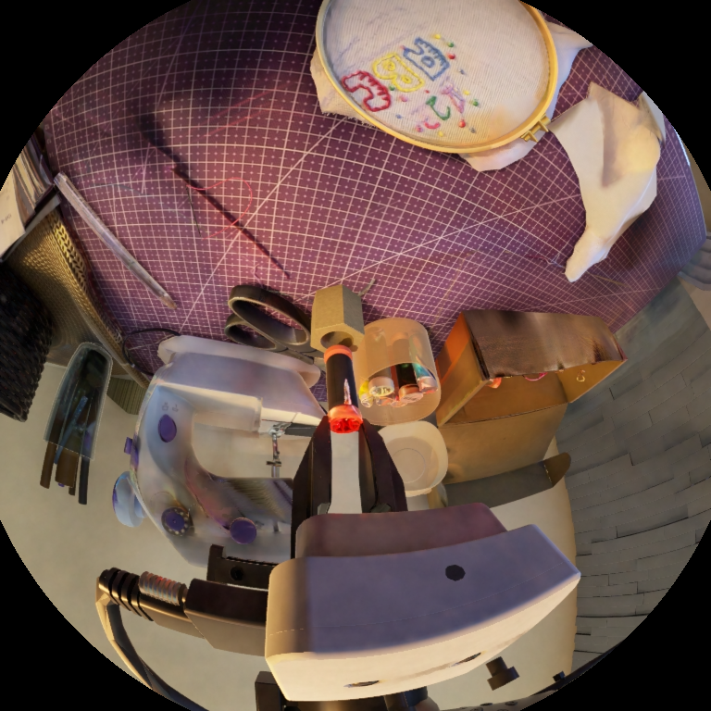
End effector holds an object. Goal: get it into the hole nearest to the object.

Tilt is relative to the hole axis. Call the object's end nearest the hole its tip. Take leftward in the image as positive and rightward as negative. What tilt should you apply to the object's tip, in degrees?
-2°
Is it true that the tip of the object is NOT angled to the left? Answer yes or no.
no
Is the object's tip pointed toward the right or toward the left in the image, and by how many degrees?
Toward the left, 2°
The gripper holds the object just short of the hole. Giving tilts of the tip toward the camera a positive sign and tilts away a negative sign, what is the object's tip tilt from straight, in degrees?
-14°
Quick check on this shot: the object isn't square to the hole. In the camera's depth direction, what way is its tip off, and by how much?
Away from the camera, 14°
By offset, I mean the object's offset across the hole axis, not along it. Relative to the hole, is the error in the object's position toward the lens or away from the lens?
Away from the lens
